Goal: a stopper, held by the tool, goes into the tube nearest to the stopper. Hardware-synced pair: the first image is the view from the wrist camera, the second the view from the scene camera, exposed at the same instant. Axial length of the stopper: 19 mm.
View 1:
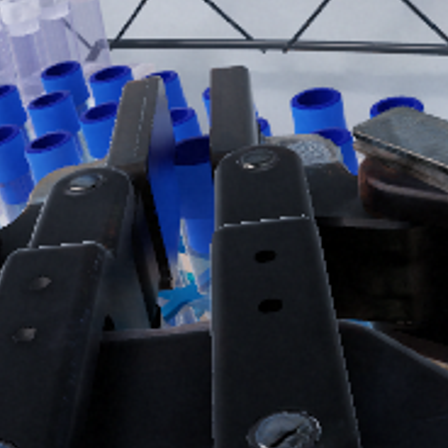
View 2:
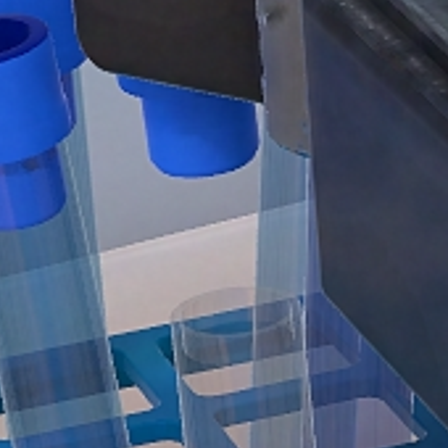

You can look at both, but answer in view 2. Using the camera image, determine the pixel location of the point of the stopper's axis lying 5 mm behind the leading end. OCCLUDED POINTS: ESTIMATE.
(198, 107)
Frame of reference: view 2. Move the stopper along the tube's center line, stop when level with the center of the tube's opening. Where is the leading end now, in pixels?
(219, 289)
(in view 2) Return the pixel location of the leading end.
(206, 159)
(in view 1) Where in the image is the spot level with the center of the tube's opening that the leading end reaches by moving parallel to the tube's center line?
(226, 298)
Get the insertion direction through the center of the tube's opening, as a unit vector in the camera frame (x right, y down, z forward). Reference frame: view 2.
[0.08, 0.94, 0.34]
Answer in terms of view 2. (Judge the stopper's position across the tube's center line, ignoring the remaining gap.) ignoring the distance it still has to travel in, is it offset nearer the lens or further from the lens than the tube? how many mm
further from the lens, 5.7 mm
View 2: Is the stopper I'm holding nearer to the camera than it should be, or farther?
It's farther than it should be.
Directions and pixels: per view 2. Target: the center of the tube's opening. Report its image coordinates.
(235, 312)
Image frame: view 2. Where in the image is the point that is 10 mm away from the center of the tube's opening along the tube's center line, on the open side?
(225, 208)
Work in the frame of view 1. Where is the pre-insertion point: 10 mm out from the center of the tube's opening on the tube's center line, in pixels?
(198, 269)
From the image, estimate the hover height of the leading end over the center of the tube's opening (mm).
12.6 mm
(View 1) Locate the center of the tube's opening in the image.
(207, 314)
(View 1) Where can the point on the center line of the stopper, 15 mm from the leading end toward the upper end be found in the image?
(201, 168)
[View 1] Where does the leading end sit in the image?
(215, 242)
